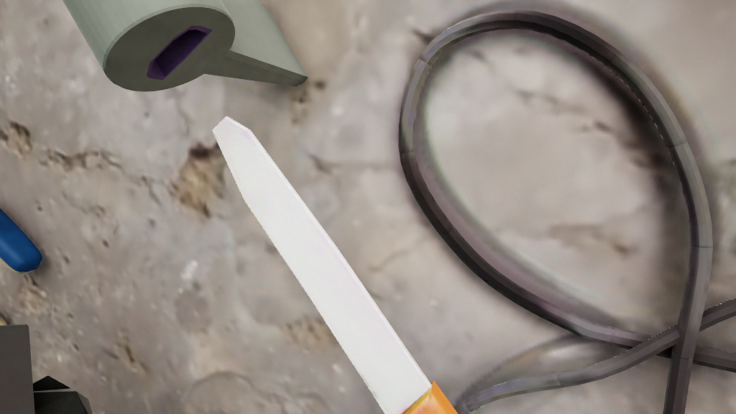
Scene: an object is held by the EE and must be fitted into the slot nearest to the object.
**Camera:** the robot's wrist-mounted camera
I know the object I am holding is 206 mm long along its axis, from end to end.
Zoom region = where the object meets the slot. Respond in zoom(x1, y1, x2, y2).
zoom(70, 0, 350, 280)
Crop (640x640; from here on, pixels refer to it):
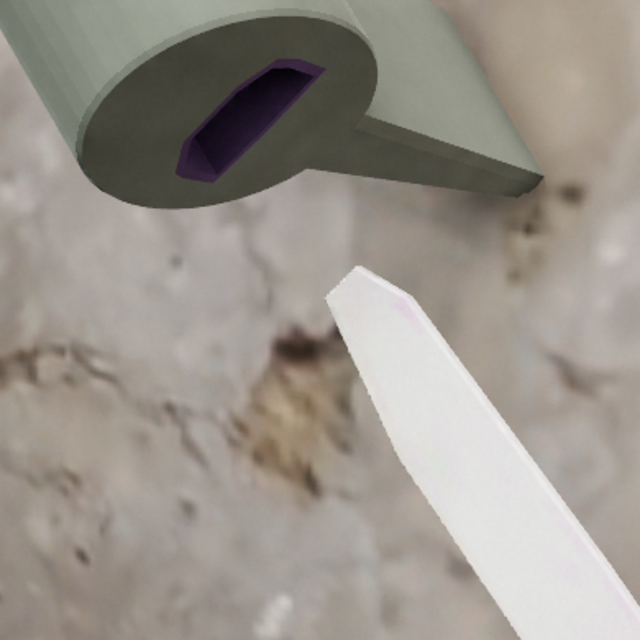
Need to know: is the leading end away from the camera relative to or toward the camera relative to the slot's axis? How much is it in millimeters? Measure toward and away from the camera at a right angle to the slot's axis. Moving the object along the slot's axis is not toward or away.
Away, 11.8 mm
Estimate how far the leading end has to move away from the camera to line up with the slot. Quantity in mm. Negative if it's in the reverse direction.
-11.8
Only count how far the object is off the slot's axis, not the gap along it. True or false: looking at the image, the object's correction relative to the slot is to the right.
False
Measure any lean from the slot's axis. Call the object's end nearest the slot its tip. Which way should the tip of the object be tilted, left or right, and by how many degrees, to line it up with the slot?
Right, 4 degrees
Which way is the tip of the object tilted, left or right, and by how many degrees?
Left, 4 degrees
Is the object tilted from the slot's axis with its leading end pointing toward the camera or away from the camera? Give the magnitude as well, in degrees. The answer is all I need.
Toward, 1°
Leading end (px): (342, 280)
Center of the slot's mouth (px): (241, 121)
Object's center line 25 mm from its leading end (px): (451, 439)
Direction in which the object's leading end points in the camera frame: [-0.56, -0.83, -0.01]
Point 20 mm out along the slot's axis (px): (325, 265)
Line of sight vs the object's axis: 71°
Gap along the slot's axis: 18.1 mm
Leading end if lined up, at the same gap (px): (317, 252)
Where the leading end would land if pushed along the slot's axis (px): (273, 162)
